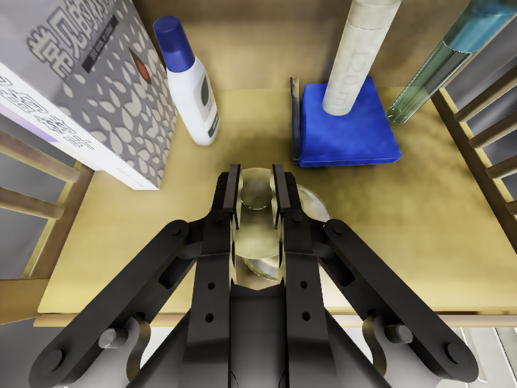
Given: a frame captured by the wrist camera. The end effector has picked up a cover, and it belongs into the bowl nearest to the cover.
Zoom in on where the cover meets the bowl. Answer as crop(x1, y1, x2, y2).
crop(150, 150, 380, 380)
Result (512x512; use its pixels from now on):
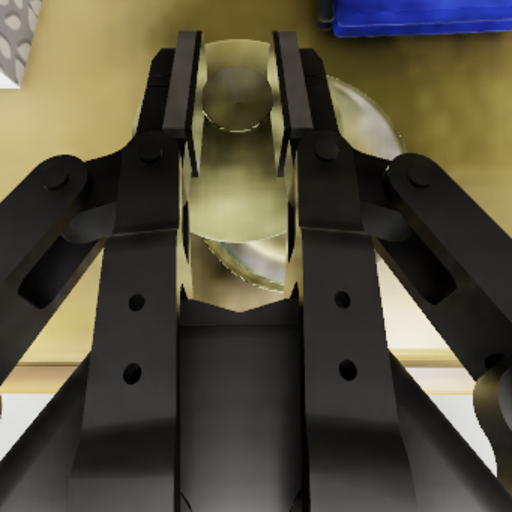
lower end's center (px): (238, 130)
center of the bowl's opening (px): (299, 168)
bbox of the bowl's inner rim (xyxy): [199, 78, 401, 277]
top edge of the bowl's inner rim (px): (294, 77)
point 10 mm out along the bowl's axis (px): (302, 162)
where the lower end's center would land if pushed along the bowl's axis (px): (239, 153)
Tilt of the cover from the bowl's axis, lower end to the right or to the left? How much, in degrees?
left, 1 degree
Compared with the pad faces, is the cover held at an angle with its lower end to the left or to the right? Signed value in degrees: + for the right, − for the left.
1
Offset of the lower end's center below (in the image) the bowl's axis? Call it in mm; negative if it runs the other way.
-6.6
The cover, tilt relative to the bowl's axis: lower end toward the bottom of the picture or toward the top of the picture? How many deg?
down, 1 degree
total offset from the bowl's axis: 25.6 mm
